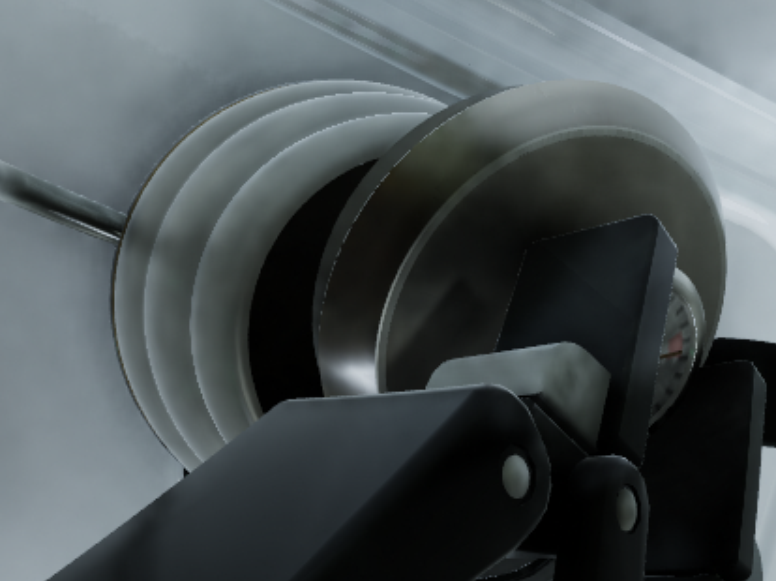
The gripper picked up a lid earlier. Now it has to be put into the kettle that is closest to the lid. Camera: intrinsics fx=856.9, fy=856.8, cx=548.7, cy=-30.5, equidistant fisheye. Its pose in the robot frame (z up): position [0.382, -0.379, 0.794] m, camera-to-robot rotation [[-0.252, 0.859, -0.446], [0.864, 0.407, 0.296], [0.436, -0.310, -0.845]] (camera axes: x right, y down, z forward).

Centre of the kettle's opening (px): [444, 339]
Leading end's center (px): [518, 293]
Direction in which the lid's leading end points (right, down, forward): [-0.55, -0.05, 0.84]
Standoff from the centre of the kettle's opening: 22.7 mm
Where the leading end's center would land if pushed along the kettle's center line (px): [473, 290]
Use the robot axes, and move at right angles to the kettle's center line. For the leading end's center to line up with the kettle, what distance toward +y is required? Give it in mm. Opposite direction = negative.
-3.2
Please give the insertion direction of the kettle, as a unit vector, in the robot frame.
[0.00, 0.00, -1.00]
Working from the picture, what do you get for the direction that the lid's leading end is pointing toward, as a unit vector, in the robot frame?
[-0.28, -0.24, -0.93]
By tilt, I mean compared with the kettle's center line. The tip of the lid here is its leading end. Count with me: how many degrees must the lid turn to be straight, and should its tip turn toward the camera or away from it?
12.4 degrees, away from the camera.
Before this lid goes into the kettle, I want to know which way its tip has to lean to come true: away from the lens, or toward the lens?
Away from the lens
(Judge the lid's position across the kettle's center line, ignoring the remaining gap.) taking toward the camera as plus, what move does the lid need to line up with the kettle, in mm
+4.7 mm
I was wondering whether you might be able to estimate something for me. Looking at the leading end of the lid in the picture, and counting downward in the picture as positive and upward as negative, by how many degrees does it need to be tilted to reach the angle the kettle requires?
+17.9°
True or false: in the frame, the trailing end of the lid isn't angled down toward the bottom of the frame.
False
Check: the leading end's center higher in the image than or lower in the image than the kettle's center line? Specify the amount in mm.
11.1 mm higher
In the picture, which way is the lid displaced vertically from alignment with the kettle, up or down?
Up
